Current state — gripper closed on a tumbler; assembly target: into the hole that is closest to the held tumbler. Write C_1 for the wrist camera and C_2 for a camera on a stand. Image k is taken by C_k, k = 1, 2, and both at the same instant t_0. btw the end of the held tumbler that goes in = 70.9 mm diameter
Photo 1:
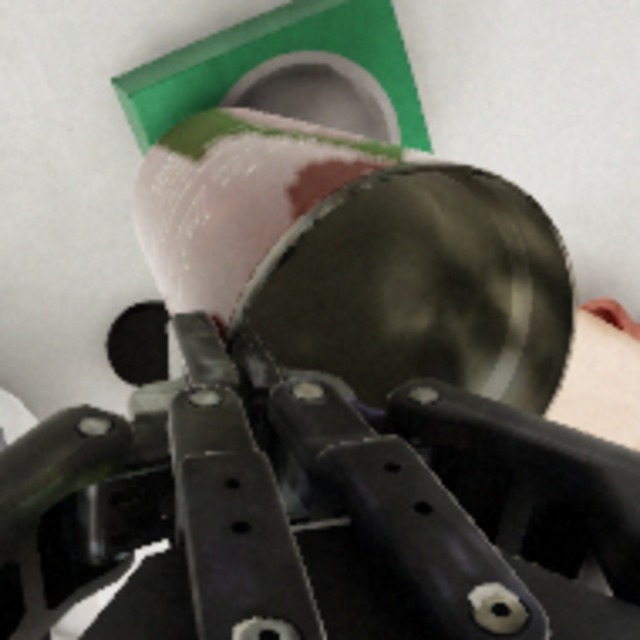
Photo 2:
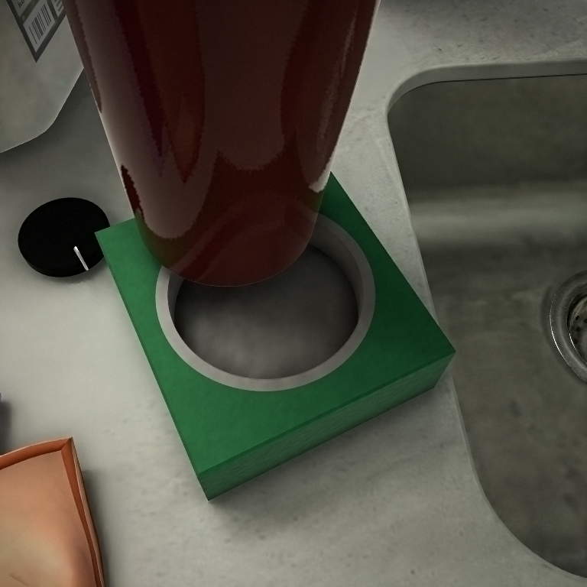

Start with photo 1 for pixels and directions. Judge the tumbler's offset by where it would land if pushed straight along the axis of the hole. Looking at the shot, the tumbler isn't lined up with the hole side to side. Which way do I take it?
Right

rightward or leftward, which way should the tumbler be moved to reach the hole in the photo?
rightward

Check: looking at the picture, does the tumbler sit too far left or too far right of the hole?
Too far left

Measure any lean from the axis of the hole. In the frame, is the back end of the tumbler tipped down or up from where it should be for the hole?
up

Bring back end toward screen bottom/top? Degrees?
Toward screen bottom, 3°

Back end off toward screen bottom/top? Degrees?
Toward screen top, 3°

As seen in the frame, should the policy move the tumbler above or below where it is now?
Above
